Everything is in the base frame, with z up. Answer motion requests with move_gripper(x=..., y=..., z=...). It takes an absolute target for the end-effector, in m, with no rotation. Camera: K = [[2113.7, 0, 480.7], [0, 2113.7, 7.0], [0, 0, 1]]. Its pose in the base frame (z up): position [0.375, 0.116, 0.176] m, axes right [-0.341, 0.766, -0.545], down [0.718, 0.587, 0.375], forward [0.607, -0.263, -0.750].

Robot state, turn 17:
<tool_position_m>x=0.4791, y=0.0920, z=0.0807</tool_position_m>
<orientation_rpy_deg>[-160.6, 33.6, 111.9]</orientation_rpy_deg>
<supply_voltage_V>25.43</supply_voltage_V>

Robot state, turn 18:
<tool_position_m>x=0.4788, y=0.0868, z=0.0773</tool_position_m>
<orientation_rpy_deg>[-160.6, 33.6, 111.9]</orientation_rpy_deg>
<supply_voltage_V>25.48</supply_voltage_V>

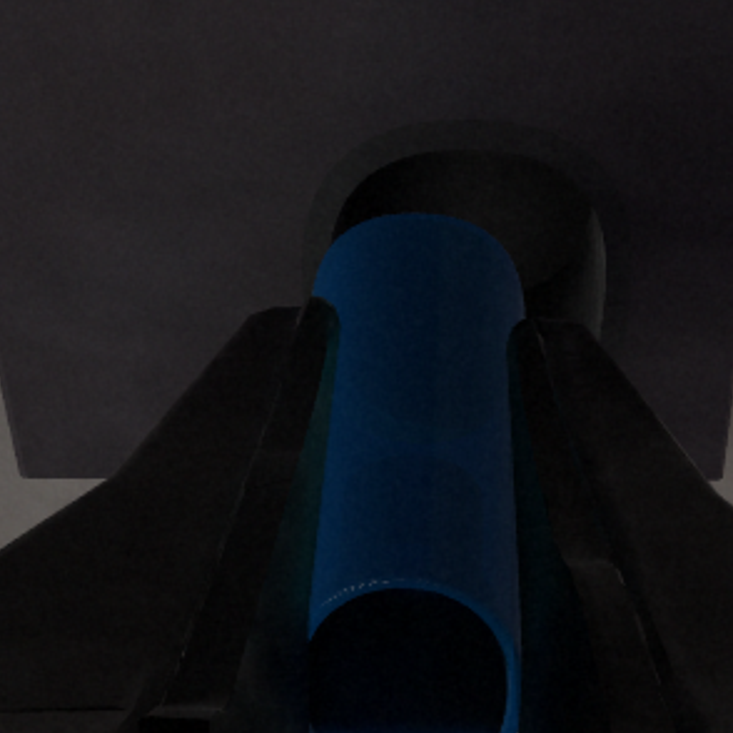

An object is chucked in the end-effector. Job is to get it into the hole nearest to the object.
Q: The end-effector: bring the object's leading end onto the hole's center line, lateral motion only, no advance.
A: move_gripper(x=0.4814, y=0.0907, z=0.0745)
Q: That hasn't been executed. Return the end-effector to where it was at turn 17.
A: move_gripper(x=0.4791, y=0.0920, z=0.0807)
